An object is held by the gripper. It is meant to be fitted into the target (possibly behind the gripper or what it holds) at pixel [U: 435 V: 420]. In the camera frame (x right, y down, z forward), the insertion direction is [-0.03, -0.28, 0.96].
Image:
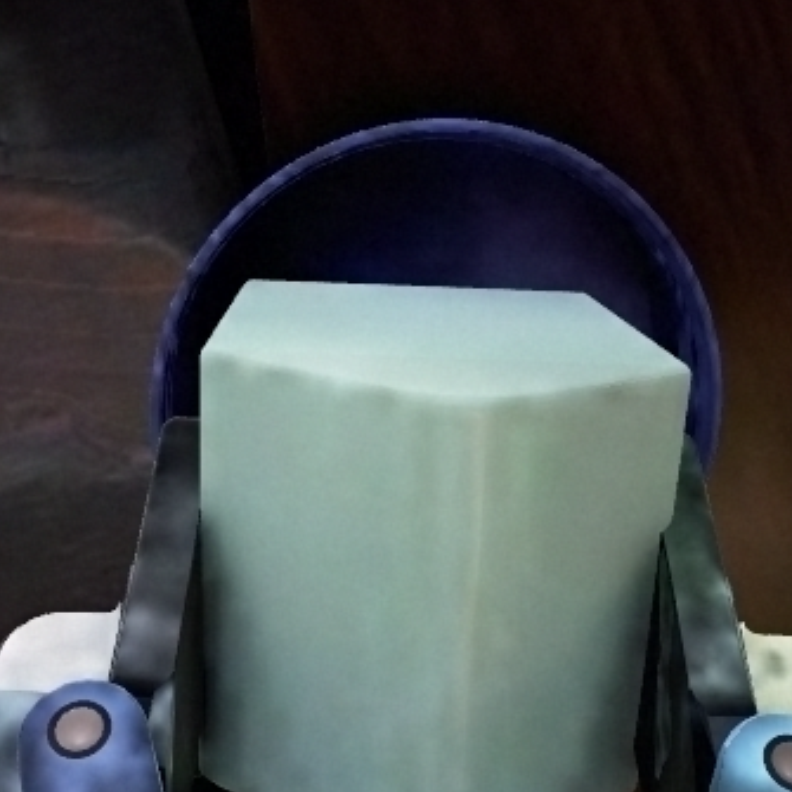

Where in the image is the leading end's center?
(406,449)

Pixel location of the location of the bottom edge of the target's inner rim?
(429,675)

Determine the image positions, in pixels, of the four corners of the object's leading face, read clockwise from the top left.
(244,278), (587,291), (554,606), (239,593)

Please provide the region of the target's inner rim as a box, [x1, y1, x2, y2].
[158, 129, 709, 674]

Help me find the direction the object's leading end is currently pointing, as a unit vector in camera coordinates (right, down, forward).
[0.02, -0.30, 0.95]

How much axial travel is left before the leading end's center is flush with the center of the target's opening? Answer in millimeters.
Hard to tell from nearly end-on: about 0 to 17 mm. A look from the side would settle it.

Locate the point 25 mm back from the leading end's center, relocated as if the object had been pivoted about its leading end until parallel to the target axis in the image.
(423,495)

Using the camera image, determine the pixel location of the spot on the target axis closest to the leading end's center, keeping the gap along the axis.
(443,433)

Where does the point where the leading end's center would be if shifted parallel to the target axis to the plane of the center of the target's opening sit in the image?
(400,434)

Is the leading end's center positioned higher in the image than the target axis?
no

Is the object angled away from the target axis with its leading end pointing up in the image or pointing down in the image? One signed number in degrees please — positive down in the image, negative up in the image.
-1

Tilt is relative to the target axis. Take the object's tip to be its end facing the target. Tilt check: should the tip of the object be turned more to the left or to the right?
left

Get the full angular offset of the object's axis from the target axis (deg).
3
